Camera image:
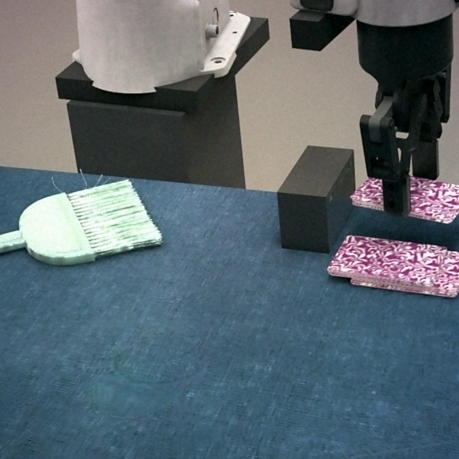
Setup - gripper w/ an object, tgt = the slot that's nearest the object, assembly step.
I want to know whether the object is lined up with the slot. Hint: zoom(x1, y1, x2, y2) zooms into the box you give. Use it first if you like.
zoom(259, 90, 459, 290)
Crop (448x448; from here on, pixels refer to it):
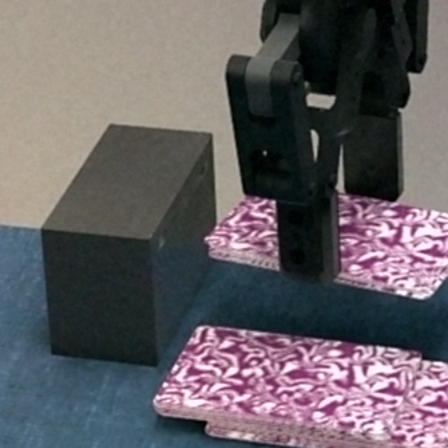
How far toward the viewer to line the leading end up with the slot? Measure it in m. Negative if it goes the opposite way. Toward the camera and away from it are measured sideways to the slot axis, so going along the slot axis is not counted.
0.002
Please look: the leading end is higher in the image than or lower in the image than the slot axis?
Lower
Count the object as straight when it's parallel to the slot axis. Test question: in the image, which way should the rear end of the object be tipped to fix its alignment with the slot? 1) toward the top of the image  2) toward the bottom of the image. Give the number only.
1
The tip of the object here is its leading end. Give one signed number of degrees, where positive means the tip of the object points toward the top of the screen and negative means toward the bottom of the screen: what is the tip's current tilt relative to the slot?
5
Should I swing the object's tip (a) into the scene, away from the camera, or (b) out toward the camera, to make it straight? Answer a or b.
b
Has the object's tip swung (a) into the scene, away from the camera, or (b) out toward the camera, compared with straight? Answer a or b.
a
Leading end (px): [230, 213]
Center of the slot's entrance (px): [183, 203]
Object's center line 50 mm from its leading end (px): [352, 237]
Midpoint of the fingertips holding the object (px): [342, 230]
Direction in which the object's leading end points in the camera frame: [-0.88, -0.20, 0.44]
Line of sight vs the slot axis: 74°
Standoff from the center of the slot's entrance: 0.019 m
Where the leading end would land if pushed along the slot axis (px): [183, 209]
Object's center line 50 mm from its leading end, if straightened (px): [358, 226]
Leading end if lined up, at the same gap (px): [230, 208]
